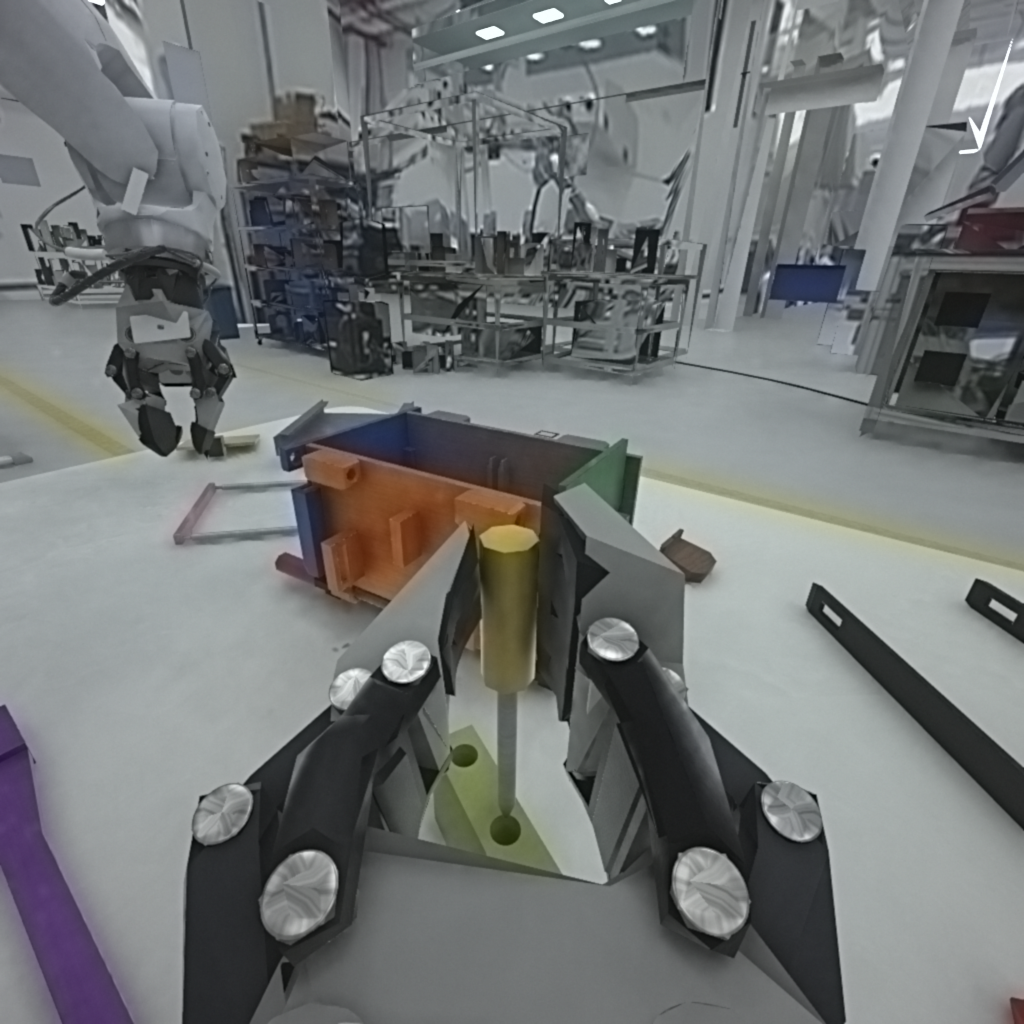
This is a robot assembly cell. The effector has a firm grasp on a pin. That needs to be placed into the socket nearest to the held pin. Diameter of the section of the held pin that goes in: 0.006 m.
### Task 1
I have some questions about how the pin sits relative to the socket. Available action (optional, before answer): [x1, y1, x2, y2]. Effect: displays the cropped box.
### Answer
[450, 760, 560, 870]
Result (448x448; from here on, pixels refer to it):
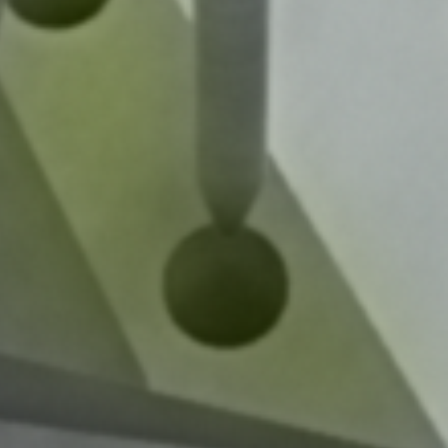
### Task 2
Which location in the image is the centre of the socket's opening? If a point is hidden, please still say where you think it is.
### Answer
(225, 284)
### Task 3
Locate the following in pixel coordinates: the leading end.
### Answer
(229, 227)
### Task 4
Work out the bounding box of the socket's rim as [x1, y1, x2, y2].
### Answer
[161, 222, 289, 349]
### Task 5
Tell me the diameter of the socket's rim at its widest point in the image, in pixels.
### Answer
129 px
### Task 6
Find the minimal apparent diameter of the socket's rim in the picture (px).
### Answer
126 px
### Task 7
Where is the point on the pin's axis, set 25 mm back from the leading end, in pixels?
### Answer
(231, 11)
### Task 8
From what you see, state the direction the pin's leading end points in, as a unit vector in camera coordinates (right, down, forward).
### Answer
[-0.01, 0.91, 0.42]
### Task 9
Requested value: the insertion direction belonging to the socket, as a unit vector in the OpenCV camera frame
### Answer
[-0.03, 0.90, 0.43]
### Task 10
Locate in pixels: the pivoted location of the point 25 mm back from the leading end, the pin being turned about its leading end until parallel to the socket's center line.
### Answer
(236, 16)
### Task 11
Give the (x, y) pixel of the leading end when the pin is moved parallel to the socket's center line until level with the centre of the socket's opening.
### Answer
(228, 238)
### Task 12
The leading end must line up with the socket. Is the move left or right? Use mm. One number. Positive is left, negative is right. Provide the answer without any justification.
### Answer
0.1
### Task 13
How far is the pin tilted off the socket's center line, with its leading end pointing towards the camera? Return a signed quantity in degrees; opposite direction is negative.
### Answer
1.0
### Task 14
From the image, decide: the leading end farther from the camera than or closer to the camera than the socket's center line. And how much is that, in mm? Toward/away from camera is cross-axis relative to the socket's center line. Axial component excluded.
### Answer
Farther, 3.7 mm
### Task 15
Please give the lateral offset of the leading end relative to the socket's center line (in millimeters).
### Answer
3.7 mm
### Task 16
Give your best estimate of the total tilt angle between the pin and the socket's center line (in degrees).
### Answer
1.3°
